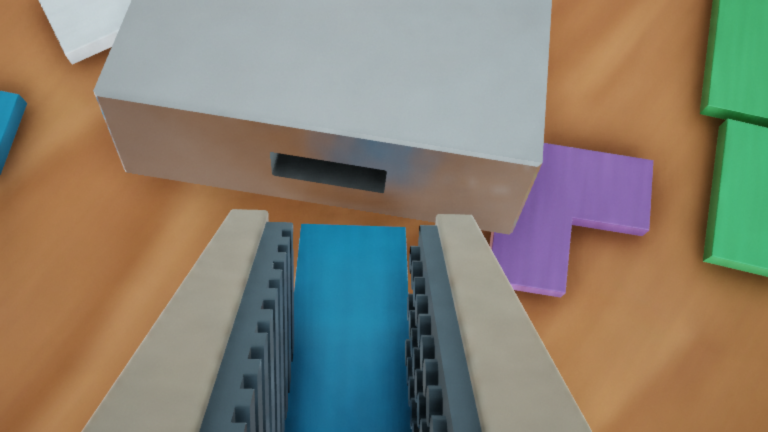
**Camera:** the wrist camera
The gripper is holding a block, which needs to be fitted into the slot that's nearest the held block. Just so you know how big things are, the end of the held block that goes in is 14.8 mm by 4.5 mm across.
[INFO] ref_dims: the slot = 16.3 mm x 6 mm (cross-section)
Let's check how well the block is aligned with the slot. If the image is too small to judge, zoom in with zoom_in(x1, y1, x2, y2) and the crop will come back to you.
zoom_in(80, 32, 480, 432)
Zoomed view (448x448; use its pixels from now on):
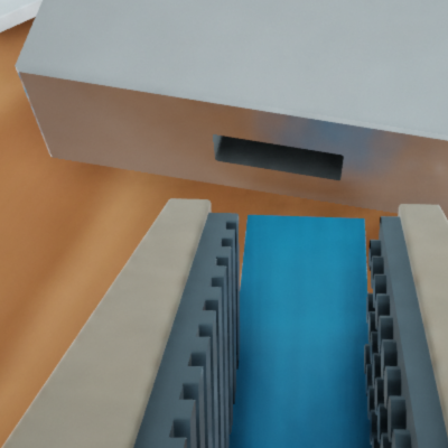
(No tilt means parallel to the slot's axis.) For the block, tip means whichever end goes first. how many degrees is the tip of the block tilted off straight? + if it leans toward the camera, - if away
-20°
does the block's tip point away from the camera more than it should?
yes
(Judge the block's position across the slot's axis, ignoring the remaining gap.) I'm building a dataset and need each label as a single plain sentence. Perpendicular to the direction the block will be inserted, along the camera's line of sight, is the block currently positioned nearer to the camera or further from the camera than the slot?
It is positioned further from the camera.
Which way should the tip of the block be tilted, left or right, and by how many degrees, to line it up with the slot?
Right, 6 degrees
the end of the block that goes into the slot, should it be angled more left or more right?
right
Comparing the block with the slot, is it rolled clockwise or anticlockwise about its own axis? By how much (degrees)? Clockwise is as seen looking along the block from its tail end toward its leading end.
anticlockwise, 2 degrees
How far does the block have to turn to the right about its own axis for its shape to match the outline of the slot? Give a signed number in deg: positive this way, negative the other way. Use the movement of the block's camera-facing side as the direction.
2
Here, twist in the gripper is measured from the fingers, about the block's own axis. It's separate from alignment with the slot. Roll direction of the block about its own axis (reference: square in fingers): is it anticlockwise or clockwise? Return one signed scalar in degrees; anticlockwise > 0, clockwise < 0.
-1
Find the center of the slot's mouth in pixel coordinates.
(277, 158)
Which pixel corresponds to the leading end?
(305, 228)
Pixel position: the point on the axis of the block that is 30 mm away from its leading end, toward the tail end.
(299, 427)
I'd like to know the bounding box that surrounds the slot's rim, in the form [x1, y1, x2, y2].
[212, 134, 343, 180]
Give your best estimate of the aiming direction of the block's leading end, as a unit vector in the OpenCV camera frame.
[-0.01, -0.66, 0.75]
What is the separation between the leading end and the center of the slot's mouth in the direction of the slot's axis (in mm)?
6.0 mm
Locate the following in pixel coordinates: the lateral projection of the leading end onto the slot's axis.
(268, 199)
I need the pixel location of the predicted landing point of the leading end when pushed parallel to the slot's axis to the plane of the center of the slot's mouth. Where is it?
(313, 188)
